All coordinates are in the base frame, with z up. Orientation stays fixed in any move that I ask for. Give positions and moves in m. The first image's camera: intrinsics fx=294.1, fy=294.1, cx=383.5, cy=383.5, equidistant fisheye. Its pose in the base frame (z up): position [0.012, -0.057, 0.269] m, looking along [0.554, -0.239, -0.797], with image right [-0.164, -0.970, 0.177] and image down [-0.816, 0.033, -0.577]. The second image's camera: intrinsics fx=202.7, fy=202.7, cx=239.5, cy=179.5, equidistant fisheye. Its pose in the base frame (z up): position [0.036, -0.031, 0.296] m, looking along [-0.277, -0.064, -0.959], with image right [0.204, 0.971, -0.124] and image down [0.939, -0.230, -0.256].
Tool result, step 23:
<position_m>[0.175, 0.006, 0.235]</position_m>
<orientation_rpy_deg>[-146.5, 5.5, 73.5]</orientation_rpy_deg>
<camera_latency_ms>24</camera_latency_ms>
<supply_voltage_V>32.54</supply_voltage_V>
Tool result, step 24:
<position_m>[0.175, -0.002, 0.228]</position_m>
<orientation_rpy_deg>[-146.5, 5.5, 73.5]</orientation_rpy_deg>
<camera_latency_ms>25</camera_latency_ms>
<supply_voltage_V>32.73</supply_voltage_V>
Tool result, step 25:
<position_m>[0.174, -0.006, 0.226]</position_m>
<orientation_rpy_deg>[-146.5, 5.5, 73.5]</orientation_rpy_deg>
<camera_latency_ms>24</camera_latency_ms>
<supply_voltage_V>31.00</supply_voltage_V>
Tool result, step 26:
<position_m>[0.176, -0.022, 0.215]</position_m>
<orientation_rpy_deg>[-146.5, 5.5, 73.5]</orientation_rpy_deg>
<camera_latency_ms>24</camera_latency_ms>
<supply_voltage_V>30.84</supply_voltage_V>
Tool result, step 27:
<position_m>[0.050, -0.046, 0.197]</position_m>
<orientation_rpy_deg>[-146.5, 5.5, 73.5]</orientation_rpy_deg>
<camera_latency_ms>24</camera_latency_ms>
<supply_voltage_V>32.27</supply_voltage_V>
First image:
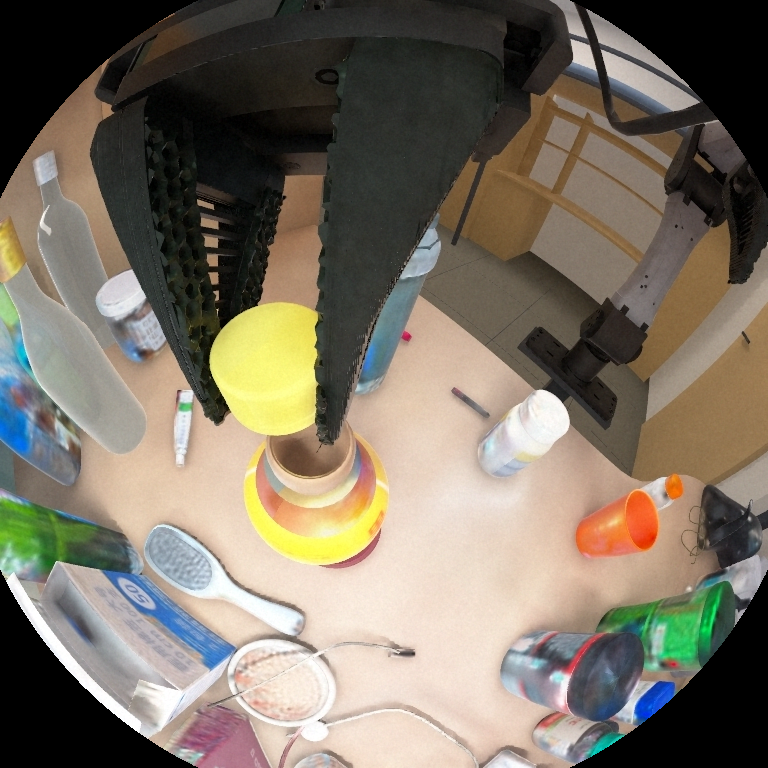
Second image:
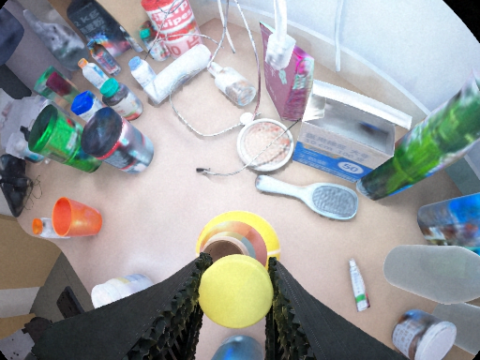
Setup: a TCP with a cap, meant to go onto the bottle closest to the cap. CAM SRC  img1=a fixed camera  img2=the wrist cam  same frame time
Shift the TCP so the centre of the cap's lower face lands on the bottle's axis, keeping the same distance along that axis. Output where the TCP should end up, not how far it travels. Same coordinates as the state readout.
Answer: [0.039, -0.053, 0.197]
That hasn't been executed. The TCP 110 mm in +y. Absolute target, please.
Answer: [0.050, 0.064, 0.197]
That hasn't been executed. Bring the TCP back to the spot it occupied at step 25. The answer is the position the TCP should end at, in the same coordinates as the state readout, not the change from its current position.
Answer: [0.174, -0.006, 0.226]
